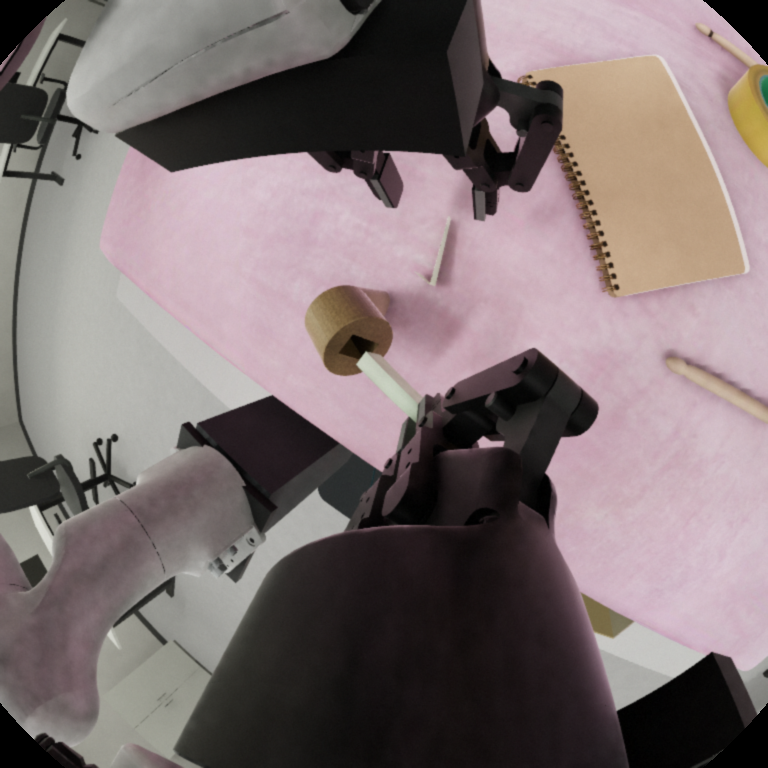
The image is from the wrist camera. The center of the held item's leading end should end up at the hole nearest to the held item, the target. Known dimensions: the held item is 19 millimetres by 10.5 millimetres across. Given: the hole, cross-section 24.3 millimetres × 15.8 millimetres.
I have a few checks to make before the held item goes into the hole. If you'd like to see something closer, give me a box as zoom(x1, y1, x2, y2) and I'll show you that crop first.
zoom(290, 280, 450, 440)
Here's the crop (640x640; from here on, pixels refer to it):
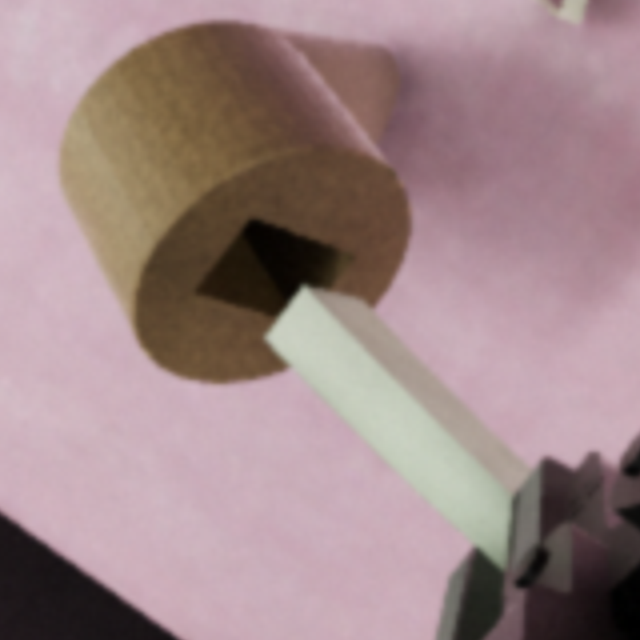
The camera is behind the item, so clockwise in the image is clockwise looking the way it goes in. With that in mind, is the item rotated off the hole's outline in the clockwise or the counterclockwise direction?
It's rotated off in the clockwise direction.
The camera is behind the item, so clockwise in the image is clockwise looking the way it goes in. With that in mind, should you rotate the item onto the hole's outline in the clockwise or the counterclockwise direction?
Rotate it in the counterclockwise direction.
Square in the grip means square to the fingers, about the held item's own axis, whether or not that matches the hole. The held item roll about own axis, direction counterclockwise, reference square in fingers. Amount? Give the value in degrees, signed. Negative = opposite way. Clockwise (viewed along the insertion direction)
-5
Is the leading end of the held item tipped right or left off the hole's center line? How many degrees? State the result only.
13 deg left
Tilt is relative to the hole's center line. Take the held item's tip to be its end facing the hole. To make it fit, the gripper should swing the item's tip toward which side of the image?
Right
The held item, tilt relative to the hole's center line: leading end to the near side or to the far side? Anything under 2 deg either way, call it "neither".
near side
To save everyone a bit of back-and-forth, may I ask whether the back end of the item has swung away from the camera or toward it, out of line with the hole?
Away
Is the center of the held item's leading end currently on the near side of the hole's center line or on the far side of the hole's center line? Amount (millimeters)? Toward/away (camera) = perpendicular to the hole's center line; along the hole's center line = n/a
6.7 mm to the near side
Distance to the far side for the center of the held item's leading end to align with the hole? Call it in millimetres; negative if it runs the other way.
+6.7
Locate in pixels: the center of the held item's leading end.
[314, 318]
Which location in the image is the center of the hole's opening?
[277, 273]
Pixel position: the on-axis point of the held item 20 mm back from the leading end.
[407, 405]
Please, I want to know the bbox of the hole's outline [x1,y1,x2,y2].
[193, 217, 357, 324]
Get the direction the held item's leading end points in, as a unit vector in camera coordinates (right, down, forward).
[-0.68, -0.65, 0.34]
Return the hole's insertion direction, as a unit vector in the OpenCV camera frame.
[-0.46, -0.70, 0.55]
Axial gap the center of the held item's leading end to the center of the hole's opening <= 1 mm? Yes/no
no
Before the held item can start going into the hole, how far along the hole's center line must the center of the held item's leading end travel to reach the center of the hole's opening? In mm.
17.0 mm
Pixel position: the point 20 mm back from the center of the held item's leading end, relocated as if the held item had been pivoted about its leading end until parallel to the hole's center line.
[376, 412]
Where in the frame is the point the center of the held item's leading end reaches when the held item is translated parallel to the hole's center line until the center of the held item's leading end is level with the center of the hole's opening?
[268, 246]
